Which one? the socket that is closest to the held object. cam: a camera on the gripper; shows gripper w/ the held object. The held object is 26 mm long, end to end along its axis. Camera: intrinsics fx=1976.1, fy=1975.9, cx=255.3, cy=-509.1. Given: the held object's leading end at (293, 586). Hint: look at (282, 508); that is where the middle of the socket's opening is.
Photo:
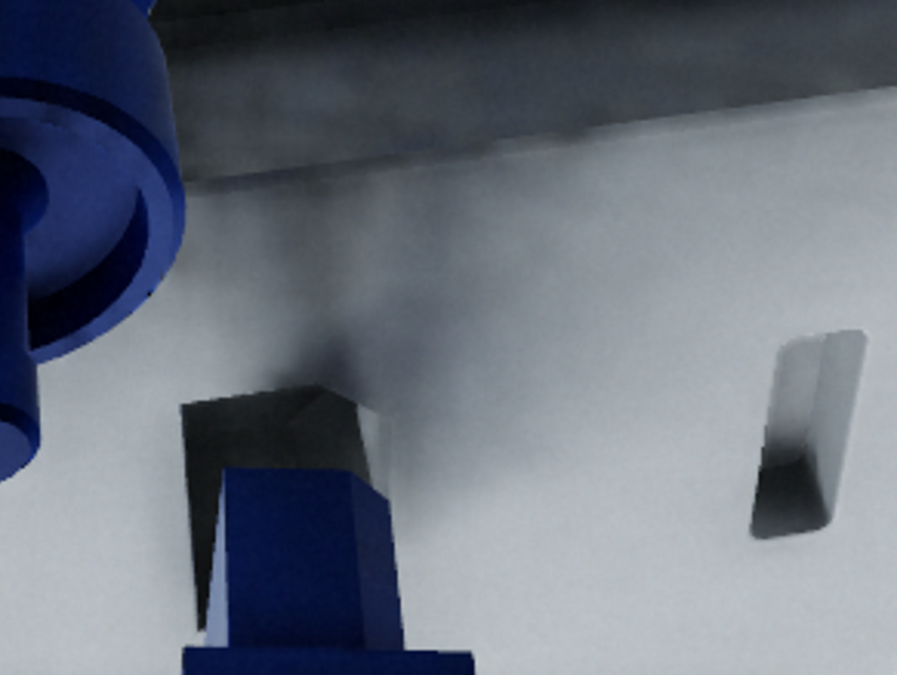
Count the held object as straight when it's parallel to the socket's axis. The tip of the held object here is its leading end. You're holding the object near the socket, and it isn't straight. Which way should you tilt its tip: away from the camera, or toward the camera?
toward
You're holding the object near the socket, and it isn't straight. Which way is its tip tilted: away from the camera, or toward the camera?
away
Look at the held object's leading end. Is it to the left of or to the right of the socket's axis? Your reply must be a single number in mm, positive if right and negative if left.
-0.1
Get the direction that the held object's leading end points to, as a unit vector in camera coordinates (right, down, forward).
[-0.03, -0.43, 0.90]
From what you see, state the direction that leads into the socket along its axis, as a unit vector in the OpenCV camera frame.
[-0.14, -0.49, 0.86]
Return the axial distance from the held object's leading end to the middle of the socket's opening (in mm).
3.7
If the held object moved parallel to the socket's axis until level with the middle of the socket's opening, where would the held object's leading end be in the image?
(281, 516)
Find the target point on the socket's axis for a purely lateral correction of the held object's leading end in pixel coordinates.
(294, 578)
